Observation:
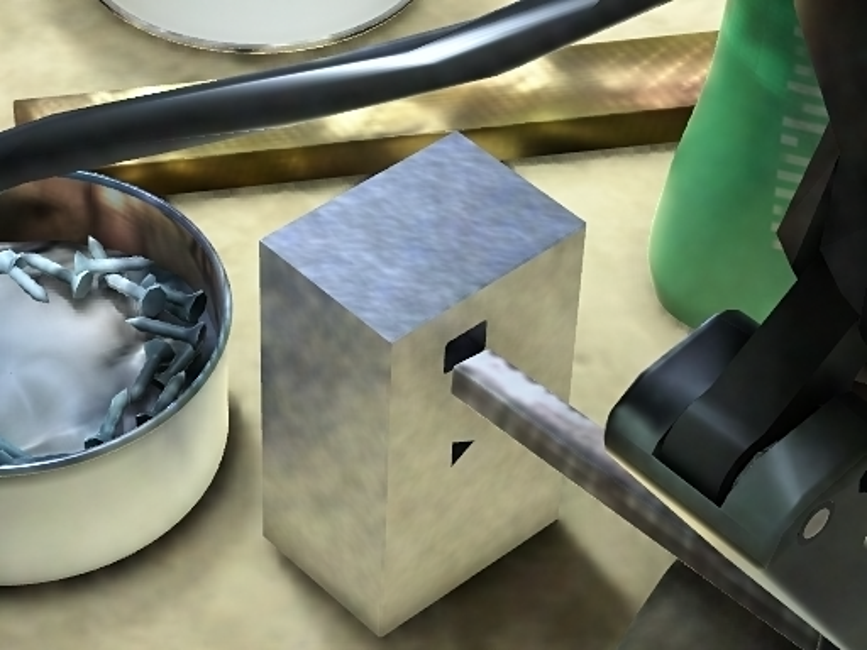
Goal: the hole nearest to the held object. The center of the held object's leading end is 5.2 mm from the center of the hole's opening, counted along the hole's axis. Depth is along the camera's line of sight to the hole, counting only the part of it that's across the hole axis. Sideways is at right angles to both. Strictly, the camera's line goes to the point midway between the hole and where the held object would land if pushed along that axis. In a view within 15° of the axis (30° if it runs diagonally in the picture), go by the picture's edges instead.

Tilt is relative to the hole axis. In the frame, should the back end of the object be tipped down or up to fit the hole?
down
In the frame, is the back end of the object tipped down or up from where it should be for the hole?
up
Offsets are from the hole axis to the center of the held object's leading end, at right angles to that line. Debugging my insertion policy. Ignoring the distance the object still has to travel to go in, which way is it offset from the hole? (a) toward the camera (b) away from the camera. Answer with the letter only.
a
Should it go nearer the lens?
No
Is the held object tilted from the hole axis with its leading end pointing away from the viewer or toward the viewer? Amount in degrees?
away, 3 degrees
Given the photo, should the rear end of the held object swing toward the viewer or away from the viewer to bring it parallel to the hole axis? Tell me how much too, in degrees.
away, 3 degrees
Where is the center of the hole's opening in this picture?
(465, 346)
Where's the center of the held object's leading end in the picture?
(468, 370)
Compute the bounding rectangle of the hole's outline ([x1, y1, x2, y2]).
[443, 318, 487, 375]
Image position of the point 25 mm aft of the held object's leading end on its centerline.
(572, 444)
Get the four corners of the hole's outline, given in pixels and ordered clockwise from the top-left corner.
(445, 344), (487, 318), (485, 349), (443, 375)
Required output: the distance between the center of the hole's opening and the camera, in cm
45.9 cm
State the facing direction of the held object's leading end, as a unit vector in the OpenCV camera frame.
[-0.67, -0.48, 0.56]
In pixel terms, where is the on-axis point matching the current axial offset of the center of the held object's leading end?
(486, 362)
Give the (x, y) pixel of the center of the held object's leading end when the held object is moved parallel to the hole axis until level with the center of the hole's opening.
(448, 354)
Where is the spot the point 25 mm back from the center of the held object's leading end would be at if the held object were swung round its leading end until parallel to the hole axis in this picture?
(572, 450)
